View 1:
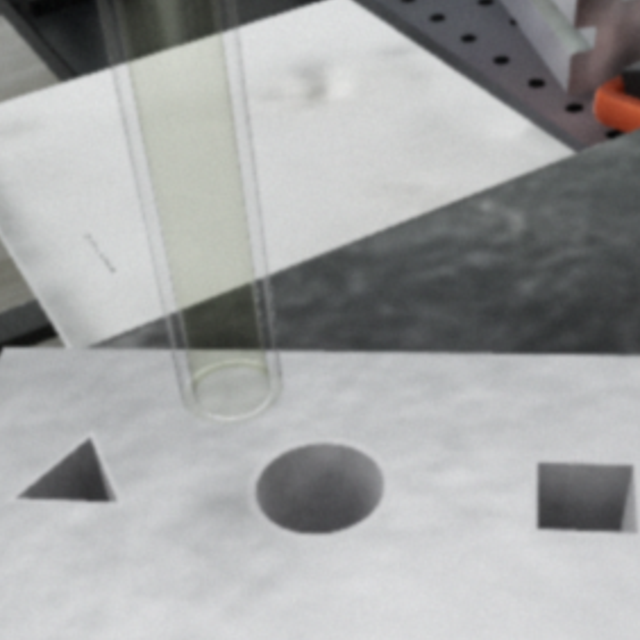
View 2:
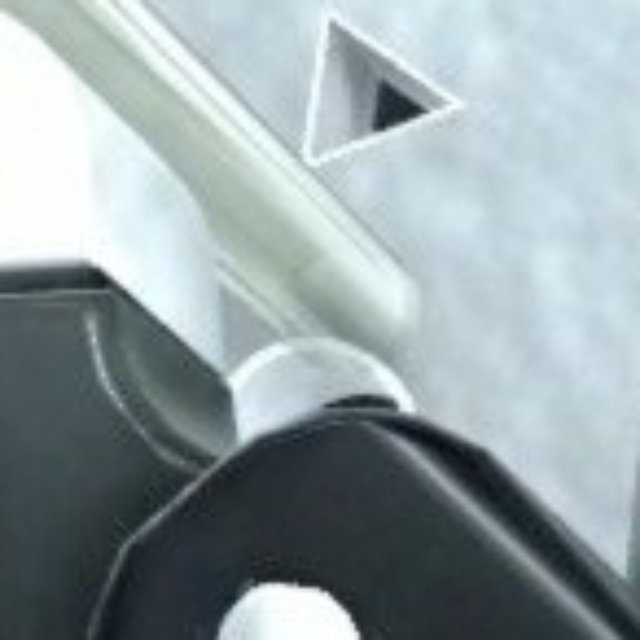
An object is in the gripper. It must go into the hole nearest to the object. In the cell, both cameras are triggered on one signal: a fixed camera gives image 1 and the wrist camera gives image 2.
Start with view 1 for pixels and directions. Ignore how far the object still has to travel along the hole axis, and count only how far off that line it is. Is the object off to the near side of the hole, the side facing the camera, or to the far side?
far
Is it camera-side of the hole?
No.
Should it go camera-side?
Yes.
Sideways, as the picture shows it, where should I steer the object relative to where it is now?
Further right
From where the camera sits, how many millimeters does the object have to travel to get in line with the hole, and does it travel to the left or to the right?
7.7 mm, to the right
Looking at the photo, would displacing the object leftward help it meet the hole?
No
